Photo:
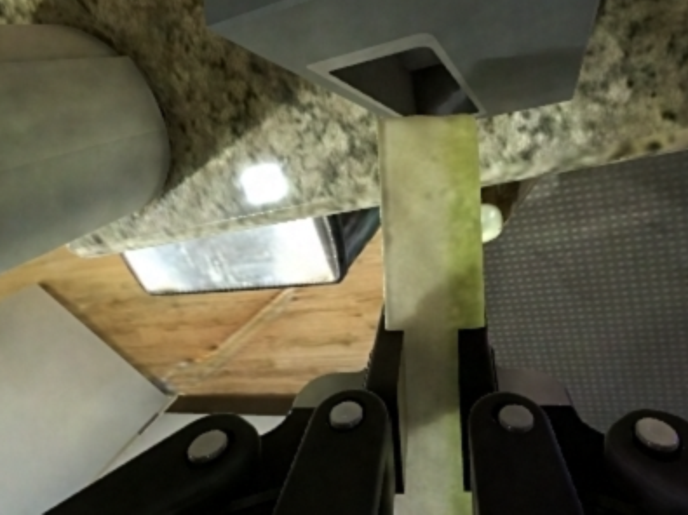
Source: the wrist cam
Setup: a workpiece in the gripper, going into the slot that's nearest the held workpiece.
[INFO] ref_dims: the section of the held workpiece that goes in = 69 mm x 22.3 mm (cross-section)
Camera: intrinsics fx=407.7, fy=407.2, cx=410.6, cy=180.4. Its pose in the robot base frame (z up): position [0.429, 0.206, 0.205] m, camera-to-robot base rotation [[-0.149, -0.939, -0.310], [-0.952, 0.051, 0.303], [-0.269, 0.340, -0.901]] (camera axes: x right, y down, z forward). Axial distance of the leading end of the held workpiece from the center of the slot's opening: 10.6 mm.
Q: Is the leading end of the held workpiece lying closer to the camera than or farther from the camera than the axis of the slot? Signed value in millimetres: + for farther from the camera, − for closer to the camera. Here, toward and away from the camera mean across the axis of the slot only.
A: -1.7

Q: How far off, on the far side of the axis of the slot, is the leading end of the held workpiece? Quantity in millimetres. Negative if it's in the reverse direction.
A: -1.7

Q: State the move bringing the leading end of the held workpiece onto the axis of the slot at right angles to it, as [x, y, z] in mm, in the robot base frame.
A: [-0.7, 0.2, -1.5]

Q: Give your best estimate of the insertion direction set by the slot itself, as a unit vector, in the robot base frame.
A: [0.92, 0.11, -0.38]

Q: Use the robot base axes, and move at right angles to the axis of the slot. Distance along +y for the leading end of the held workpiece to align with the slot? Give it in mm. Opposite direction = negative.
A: +0.2

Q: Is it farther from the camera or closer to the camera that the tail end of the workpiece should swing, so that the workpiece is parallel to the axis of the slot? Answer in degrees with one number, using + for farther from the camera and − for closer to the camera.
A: -5

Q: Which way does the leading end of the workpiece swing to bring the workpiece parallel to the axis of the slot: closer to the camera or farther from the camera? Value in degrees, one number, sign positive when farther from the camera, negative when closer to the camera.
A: +5

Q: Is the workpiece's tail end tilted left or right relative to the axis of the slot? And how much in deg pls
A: Left, 6°

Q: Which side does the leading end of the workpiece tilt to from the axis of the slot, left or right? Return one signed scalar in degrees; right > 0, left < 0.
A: +6

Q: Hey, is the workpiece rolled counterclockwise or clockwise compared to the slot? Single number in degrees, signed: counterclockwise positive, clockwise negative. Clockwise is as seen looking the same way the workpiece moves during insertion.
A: -16
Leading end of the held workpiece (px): [426, 129]
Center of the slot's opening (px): [422, 97]
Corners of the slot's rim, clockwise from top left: [326, 72], [429, 43], [480, 112], [418, 125]
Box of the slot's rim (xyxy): [326, 43, 480, 125]
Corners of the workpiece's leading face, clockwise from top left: [375, 114], [476, 108], [455, 138], [398, 141]
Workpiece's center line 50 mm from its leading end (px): [434, 296]
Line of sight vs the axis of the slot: 74°
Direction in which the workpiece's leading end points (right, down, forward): [-0.05, -1.00, -0.01]
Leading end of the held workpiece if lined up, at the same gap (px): [427, 130]
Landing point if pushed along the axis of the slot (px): [421, 95]
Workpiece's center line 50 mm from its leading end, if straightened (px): [450, 299]
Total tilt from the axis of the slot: 8°
